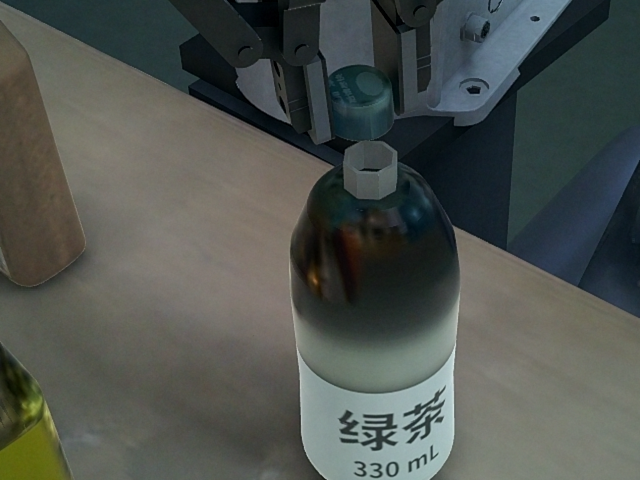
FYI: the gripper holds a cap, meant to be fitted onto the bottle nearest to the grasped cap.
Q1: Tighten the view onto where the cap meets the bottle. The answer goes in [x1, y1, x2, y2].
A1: [290, 60, 450, 220]
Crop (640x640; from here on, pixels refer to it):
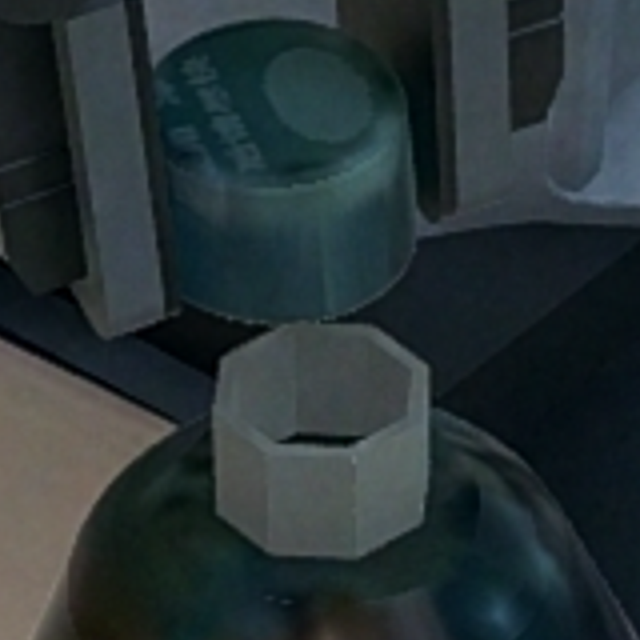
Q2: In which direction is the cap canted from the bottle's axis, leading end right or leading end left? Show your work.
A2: Leading end at (283, 239)
10 mm back along its center line: (275, 149)
If it were straight, that would be at (280, 146)
The difference has a component of 5.2 px left
At about 11.78 px/mm, that's 5.2 / 11.78 = 0.4 mm
Its tail end leans asin(0.4 / 10) = 2° that way, so its leading end points right
=> Right
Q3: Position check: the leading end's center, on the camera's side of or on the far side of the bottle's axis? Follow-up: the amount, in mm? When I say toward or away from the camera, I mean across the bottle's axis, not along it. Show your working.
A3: Leading end at (283, 239), bottle at (320, 389)
Gap along the axis ≈ 17.7 mm
Pushed straight on, it lands at (288, 398)
Its miss has a component of 8.3 px towards the camera
Scale that way ≈ 7.18 px/mm
Offset = 8.3 / 7.18 = 1.2 mm
=> 1.2 mm to the camera's side
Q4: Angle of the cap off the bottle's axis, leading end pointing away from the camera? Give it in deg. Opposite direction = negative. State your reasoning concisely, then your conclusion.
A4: If it were straight, the cap would be seen about 52° from end-on
It's seen about 50° from end-on
Its tail end leans 52 - 50 = 2° towards the camera, so its leading end points away from the camera
=> 2
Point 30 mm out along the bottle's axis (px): (313, 115)
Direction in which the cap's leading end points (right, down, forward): [0.09, 0.70, 0.70]
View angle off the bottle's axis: 51 degrees
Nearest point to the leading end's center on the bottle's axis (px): (316, 230)
